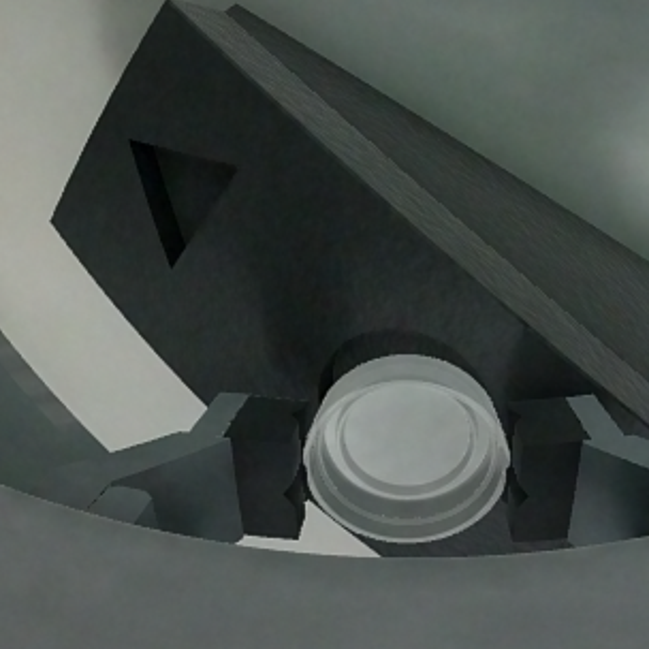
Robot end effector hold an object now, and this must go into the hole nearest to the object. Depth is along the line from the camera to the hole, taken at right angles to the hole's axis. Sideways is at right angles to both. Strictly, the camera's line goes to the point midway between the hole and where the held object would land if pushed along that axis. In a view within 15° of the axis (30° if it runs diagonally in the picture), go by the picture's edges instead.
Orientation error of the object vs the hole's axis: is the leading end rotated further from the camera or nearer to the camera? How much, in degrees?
9° further
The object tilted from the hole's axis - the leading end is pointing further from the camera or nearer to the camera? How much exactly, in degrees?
9° further
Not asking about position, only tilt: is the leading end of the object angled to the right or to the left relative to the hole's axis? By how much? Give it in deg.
12° left
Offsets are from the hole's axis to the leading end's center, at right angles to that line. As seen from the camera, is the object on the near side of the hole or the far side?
far
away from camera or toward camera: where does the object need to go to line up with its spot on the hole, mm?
toward camera, 1.0 mm
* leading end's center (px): (407, 433)
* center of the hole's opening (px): (402, 410)
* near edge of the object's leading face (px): (443, 359)
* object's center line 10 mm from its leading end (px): (406, 463)
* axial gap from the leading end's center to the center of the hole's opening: 4.3 mm
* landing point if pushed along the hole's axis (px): (413, 420)
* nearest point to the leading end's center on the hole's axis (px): (395, 422)
